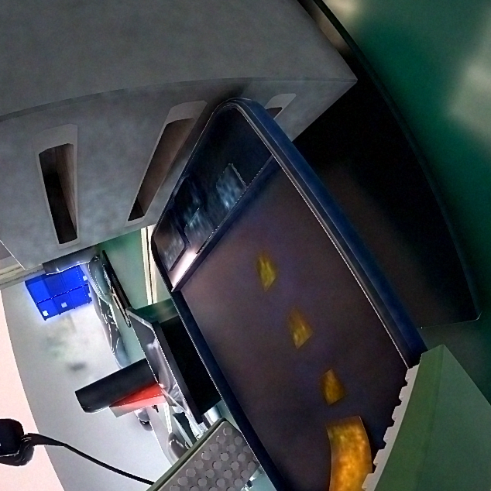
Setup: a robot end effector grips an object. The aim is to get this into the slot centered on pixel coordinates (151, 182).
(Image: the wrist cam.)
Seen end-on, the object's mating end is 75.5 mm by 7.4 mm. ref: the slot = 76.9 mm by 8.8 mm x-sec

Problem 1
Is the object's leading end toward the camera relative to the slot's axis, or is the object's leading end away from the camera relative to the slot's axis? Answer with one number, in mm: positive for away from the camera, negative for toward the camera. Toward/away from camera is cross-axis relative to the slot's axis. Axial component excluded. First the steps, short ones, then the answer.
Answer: Leading end at (184, 179), slot at (151, 182)
Gap along the axis ≈ 7.9 mm
Pushed straight in, it lands at (175, 159)
Its miss has a component of 12.2 px toward the camera
Scale that way ≈ 1.06 px/mm
Offset = 12.2 / 1.06 = 11.5 mm
Final answer: -11.5

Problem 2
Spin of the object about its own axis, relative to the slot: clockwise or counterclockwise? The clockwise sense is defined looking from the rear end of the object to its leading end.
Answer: clockwise

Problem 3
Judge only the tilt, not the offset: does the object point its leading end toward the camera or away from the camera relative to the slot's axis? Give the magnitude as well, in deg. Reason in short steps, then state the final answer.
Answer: If it were straight, the object would be seen about 71° from end-on
It's seen about 57° from end-on
Its rear end leans 71 - 57 = 14° toward the camera, so its leading end points away from the camera
Final answer: away, 14°

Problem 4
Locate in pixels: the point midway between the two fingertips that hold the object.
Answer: (328, 407)

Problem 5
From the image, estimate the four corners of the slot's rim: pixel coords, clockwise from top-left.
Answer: (167, 121), (196, 117), (144, 216), (127, 222)

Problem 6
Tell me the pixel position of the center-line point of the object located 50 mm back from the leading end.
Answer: (260, 319)

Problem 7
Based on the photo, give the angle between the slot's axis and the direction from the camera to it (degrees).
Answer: 69°
